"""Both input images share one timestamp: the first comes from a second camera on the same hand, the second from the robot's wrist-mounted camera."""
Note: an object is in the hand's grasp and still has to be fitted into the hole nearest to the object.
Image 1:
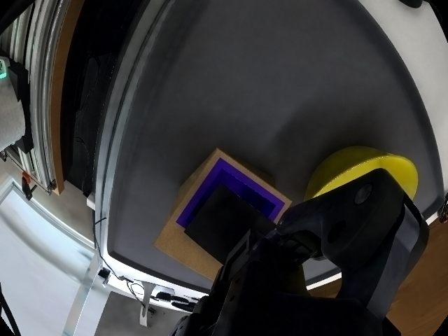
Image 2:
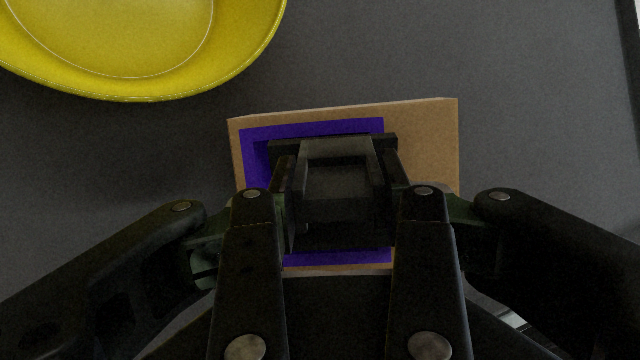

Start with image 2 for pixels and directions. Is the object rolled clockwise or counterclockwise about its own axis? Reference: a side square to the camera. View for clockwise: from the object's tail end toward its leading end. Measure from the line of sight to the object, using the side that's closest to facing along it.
Counterclockwise
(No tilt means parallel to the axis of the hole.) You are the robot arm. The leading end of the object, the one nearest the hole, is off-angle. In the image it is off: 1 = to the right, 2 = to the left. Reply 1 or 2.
2
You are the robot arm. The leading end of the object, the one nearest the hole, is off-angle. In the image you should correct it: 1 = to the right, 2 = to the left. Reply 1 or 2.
1
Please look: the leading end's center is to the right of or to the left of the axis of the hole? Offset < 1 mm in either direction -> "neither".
Right
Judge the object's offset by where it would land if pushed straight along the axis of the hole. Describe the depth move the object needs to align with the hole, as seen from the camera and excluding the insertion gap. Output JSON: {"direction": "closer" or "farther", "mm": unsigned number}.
{"direction": "farther", "mm": 7.1}
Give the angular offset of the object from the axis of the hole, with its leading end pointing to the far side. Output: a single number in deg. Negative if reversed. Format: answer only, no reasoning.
-10.1
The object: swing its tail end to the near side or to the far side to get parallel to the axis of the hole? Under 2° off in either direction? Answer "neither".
Near side
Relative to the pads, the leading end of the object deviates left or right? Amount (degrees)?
Left, 0.3°
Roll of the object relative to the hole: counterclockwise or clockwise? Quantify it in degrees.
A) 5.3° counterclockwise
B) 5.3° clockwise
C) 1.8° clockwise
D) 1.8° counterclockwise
C
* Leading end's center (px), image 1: [228, 228]
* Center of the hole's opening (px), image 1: [231, 214]
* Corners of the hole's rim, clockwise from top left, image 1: [222, 167], [276, 205], [240, 254], [185, 220]
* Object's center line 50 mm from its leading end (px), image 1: [218, 249]
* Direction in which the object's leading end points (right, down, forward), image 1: [0.15, 0.06, 0.99]
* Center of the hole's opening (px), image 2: [316, 196]
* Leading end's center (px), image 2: [335, 194]
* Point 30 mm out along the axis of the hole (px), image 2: [309, 214]
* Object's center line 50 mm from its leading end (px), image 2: [337, 255]
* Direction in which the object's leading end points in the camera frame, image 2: [0.02, -0.42, 0.91]
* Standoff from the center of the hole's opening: 10.8 mm
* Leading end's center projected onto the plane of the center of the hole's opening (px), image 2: [336, 189]
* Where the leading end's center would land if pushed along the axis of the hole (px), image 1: [227, 225]
